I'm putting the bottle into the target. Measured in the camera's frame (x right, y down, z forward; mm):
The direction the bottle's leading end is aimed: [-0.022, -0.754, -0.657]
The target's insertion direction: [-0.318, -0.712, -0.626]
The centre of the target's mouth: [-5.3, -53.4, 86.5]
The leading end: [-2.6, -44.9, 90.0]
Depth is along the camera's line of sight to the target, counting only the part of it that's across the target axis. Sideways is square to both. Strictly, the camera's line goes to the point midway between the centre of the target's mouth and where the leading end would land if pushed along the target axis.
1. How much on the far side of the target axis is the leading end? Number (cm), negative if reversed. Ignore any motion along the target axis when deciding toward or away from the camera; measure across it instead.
-0.30
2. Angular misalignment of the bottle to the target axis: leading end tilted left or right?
right
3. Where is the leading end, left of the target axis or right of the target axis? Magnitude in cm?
left, 0.05 cm
